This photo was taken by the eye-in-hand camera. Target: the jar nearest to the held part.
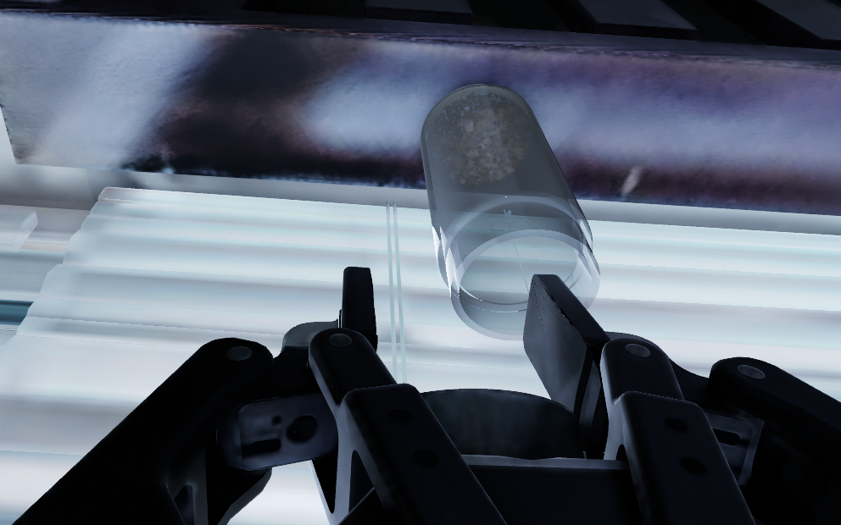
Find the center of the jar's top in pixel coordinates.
(524, 288)
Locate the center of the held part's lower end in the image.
(467, 425)
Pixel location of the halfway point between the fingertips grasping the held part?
(446, 306)
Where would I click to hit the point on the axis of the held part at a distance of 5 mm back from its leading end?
(469, 449)
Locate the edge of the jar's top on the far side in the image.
(534, 339)
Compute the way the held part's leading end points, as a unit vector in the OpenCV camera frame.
[0.04, -0.81, 0.59]
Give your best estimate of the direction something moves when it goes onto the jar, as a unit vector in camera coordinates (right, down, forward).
[0.02, -0.56, 0.83]
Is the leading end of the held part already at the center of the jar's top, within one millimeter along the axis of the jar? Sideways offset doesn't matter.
no
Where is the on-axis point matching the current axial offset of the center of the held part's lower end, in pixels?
(563, 416)
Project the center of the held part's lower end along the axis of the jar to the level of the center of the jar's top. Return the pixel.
(448, 298)
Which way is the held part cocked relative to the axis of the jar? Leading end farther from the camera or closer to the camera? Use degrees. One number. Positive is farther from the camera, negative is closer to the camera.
-19
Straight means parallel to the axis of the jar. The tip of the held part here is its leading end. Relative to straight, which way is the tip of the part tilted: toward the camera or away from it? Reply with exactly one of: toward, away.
toward
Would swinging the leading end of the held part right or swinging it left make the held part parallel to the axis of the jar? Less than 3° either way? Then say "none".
left
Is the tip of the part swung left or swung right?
It's swung right.
